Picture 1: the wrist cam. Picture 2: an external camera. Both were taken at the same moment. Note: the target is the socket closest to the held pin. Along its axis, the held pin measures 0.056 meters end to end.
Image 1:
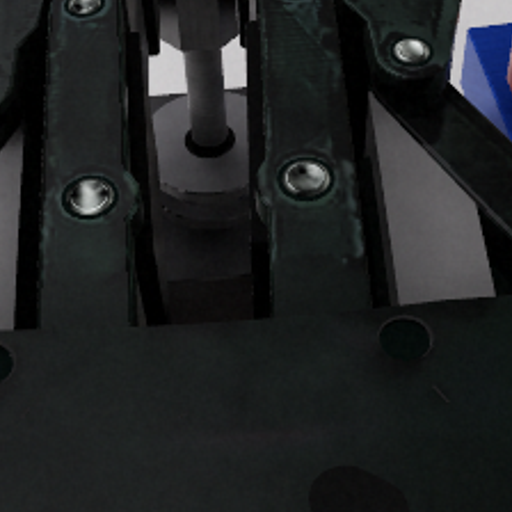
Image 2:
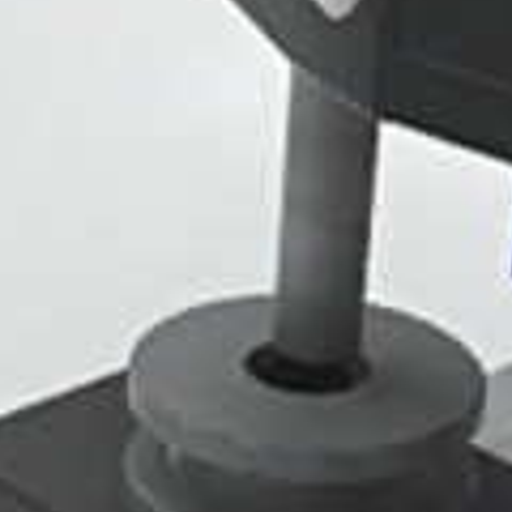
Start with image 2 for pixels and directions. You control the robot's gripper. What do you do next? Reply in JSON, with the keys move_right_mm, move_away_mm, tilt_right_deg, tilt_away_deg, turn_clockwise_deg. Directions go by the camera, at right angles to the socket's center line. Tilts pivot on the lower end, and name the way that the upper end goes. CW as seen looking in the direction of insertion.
{"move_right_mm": -0.4, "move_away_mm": 0.3, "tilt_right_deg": 0, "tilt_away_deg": 0, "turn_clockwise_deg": 0}
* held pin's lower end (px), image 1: [210, 137]
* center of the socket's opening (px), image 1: [209, 139]
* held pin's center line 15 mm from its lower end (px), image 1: [204, 73]
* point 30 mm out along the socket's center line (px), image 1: [196, 2]
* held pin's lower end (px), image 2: [315, 354]
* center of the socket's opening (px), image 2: [308, 366]
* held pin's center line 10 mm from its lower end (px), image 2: [326, 214]
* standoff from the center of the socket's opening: 1.0 mm
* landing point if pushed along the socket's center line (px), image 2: [314, 368]
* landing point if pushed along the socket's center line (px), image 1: [210, 141]
